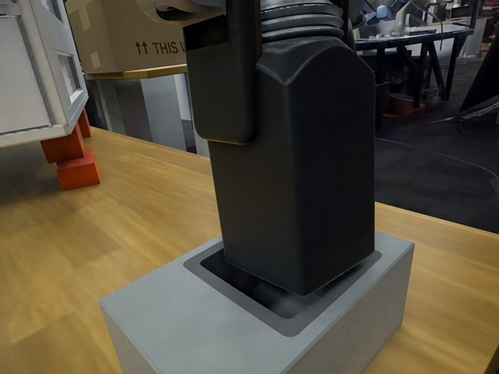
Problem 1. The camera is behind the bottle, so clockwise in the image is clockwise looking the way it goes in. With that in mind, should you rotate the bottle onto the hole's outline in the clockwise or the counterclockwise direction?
Rotate it in the counterclockwise direction.
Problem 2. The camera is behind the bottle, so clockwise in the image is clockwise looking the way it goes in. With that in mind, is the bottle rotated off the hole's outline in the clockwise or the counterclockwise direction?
It's rotated off in the clockwise direction.
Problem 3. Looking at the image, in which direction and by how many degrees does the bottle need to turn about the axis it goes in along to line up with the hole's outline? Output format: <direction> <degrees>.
counterclockwise 3
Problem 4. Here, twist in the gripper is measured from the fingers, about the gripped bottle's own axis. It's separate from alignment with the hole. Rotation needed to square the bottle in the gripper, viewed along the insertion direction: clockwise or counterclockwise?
Counterclockwise
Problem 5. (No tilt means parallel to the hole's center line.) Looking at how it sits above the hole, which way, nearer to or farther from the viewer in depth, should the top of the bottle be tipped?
Toward the viewer
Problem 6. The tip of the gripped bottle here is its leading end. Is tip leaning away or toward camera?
toward
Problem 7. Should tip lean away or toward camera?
away
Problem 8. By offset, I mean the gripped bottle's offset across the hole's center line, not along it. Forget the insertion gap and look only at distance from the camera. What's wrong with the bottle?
Too close to the camera.
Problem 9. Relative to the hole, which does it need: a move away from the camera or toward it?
away
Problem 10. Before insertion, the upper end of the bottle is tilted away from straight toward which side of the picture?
Left
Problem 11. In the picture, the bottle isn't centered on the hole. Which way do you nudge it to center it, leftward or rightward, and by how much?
Leftward, 5.7 mm
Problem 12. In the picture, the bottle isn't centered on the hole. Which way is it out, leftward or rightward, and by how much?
Rightward, 5.7 mm
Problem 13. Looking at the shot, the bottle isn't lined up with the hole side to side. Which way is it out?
Right
